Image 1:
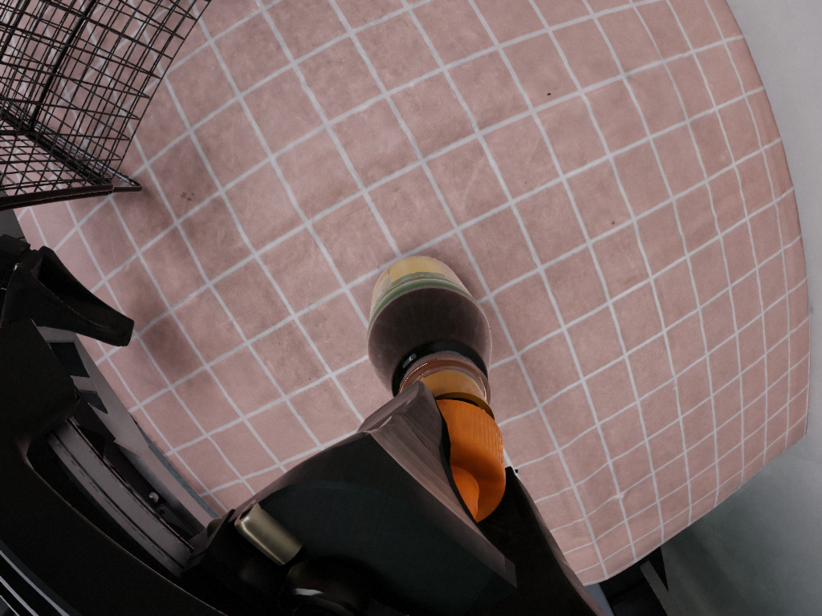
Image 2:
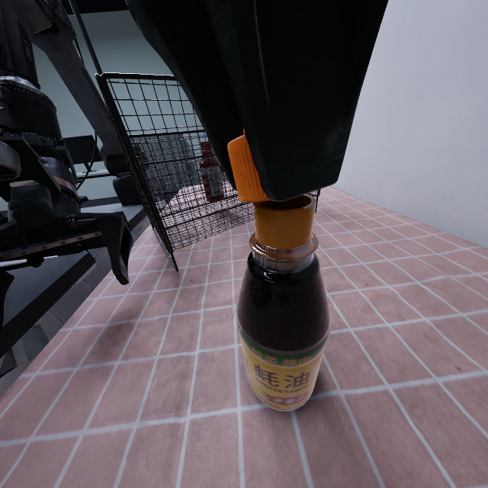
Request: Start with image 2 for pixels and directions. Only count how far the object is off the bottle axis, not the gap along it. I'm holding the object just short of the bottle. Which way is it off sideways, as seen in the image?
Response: Left.

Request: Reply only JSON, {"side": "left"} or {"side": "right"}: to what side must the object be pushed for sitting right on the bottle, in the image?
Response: {"side": "right"}

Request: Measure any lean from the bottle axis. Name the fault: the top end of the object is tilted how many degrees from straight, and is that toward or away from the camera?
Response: 3 degrees away from the camera

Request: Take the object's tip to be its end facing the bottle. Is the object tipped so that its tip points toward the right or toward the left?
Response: Its tip points toward the right.

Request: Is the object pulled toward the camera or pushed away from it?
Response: pulled

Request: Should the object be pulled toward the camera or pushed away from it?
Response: pushed
